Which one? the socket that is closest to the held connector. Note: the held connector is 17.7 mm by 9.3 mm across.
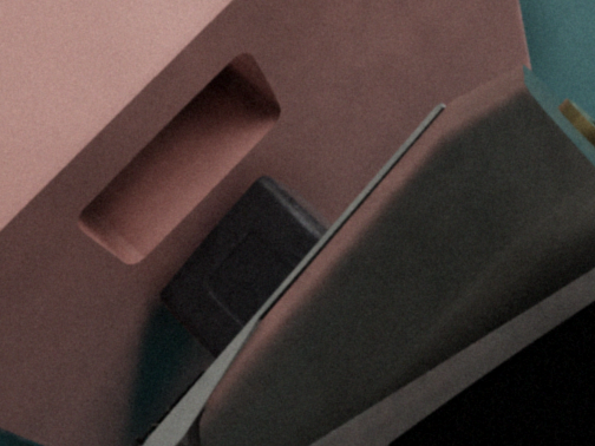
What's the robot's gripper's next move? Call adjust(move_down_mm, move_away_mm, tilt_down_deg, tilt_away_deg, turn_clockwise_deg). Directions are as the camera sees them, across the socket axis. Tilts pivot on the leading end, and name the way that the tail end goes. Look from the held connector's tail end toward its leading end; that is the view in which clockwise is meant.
adjust(-3.1, -13.9, -3, 0, 14)
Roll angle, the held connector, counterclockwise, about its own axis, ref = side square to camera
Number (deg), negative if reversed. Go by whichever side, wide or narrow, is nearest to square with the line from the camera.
13.5
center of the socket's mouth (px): (186, 163)
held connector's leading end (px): (227, 240)
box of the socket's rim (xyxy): [70, 45, 287, 271]
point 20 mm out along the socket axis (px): (335, 294)
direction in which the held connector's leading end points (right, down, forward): [-0.70, -0.68, 0.21]
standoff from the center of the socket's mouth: 1 mm
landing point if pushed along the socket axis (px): (217, 232)
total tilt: 3.4 degrees
